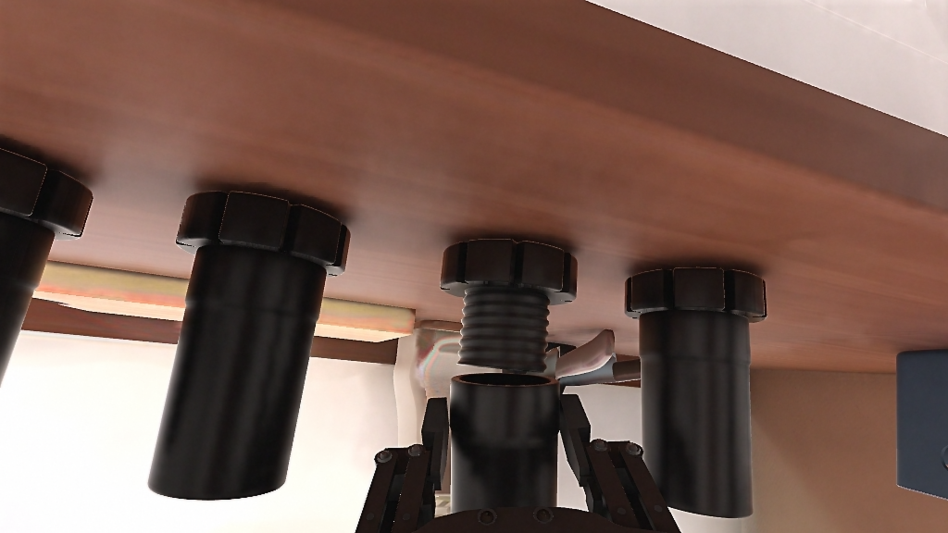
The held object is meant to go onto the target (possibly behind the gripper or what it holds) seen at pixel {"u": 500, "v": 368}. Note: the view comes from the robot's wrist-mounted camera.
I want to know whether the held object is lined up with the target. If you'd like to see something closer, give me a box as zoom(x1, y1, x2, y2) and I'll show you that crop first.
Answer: zoom(400, 293, 640, 533)
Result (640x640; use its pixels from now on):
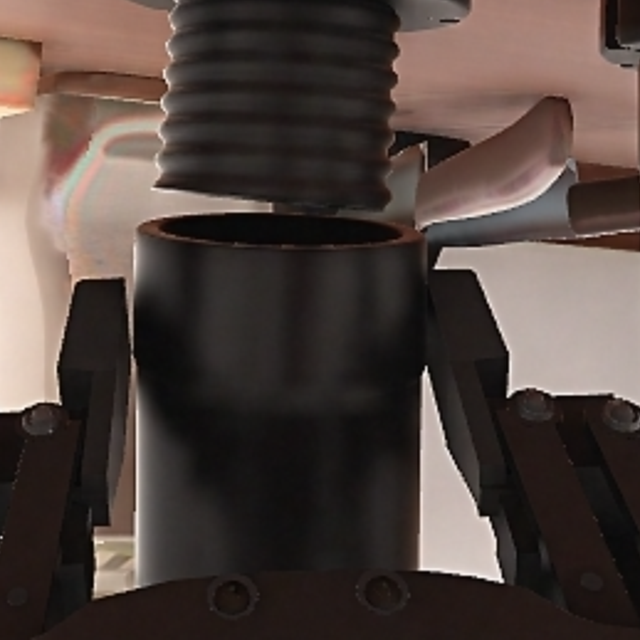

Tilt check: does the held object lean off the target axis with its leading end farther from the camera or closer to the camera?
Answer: closer

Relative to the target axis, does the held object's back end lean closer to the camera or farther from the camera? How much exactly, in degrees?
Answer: farther, 7°

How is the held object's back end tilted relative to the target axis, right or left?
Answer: right

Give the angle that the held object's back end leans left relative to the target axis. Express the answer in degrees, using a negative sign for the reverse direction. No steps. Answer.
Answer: -4
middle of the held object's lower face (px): (279, 228)
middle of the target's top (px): (268, 201)
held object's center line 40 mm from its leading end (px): (276, 509)
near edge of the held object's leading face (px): (280, 248)
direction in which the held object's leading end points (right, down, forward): [0.02, -0.99, 0.12]
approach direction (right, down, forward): [0.09, -0.97, 0.23]
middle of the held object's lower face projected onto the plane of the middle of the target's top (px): (281, 202)
